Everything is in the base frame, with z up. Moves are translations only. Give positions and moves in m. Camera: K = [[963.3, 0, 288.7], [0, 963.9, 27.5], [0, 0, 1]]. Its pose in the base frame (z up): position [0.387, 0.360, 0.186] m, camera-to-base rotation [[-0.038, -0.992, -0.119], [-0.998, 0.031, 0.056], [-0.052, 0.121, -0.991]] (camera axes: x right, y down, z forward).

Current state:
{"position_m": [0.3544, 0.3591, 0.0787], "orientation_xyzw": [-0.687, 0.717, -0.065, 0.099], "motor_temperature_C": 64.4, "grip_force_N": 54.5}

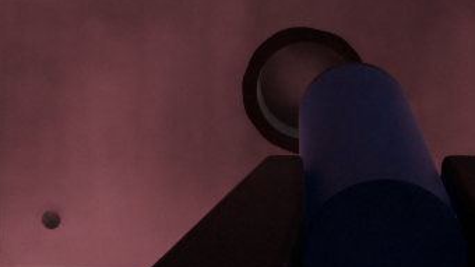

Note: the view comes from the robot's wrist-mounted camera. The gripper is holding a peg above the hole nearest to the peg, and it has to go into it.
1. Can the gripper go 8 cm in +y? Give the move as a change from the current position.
[0.0000, 0.0800, 0.0000]

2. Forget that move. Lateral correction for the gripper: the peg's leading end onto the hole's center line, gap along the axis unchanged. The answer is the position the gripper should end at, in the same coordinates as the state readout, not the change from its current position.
[0.3535, 0.3669, 0.0787]
